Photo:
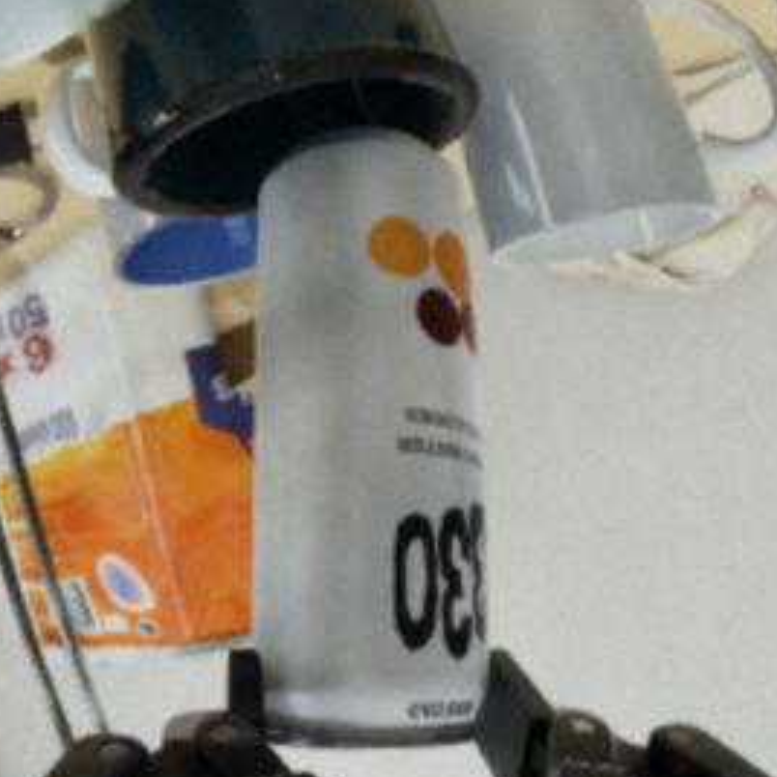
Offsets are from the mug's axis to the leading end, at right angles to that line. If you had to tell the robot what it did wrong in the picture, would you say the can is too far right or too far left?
I'd say it's too far right.
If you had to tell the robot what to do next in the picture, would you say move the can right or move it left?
I'd say move it left.
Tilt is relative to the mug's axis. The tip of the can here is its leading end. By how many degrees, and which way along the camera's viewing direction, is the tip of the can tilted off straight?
20° away from the camera
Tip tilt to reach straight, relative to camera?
20° toward the camera.
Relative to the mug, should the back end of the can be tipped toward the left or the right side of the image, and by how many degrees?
Toward the right side, 11 degrees
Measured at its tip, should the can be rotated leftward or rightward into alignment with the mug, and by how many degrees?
Leftward, 11°
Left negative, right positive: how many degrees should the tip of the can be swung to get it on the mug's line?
-11°
